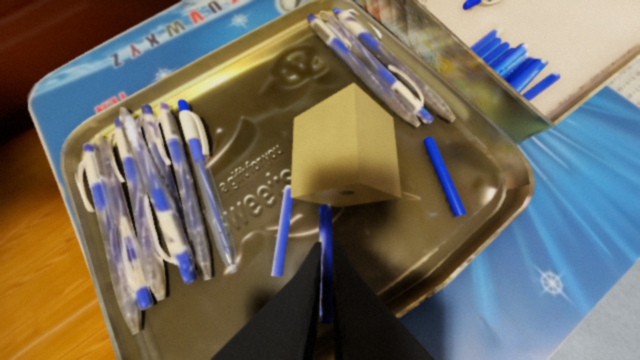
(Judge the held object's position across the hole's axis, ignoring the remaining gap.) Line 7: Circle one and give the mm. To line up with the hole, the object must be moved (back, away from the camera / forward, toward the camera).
Forward, toward the camera, 7.9 mm
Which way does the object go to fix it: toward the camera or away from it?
Toward the camera, 7.9 mm.
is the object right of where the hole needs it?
no
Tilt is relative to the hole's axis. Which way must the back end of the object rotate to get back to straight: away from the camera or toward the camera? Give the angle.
Toward the camera, 9°
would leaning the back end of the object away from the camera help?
no
